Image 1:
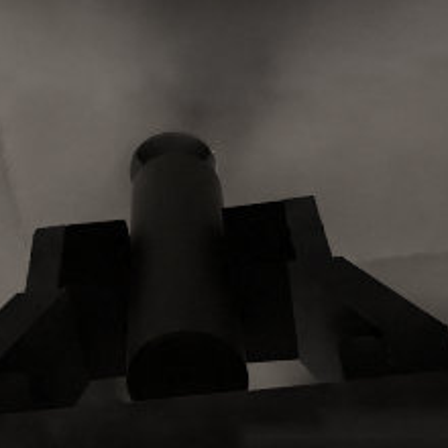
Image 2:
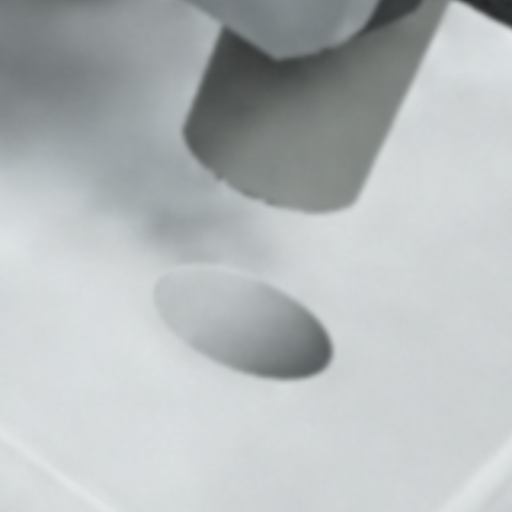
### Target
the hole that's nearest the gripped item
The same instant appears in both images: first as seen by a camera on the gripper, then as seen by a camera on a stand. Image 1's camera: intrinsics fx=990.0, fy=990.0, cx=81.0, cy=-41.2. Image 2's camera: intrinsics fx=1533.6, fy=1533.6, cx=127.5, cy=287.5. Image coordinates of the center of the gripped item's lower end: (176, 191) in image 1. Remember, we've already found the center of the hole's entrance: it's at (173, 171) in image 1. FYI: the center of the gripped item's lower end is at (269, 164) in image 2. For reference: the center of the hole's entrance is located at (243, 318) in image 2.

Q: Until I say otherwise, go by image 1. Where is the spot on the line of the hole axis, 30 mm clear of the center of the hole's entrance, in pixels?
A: (178, 261)
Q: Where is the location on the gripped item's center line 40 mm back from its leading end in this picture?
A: (184, 340)
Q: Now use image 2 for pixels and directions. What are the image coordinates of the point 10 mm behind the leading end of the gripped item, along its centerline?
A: (313, 61)
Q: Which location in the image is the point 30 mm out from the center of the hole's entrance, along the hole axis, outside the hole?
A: (374, 16)
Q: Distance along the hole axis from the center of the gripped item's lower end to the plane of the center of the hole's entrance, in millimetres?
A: 14.0 mm
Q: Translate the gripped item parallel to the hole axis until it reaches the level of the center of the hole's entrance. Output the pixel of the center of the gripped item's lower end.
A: (214, 295)
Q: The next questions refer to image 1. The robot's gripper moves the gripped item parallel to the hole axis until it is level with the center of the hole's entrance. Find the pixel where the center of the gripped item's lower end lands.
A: (174, 154)
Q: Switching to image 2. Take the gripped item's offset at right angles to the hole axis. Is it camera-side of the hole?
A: No.
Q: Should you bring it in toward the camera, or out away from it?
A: In toward the camera
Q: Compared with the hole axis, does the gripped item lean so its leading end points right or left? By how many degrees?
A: 0 deg
